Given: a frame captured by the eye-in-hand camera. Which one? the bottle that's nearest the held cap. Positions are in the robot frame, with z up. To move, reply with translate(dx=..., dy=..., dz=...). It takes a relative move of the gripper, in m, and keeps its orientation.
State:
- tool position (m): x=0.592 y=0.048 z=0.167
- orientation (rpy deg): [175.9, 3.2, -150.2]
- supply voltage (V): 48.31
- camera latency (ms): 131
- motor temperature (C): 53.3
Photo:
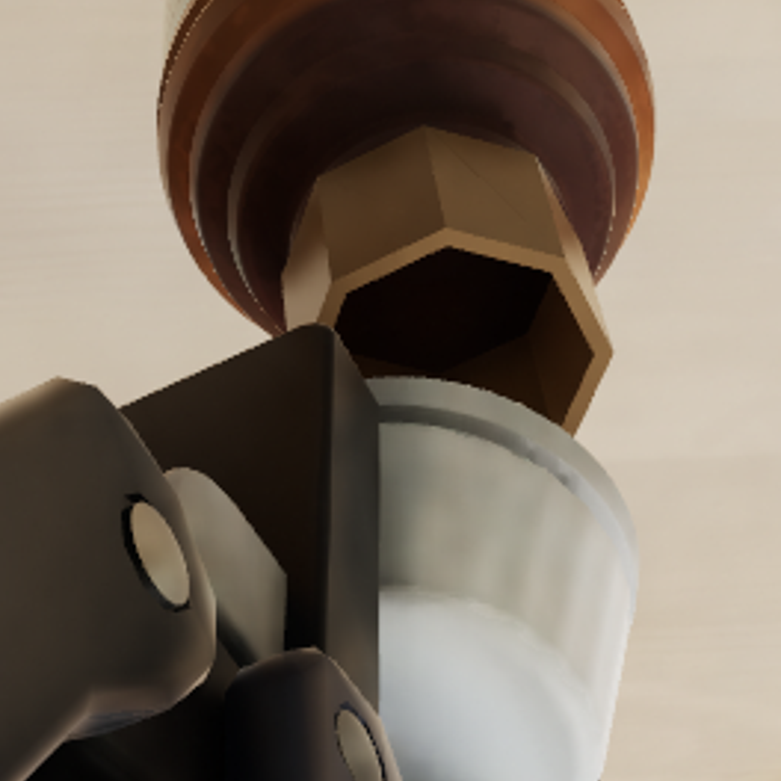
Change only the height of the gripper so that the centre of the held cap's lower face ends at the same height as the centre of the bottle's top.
translate(dx=0.000, dy=0.000, dz=-0.022)
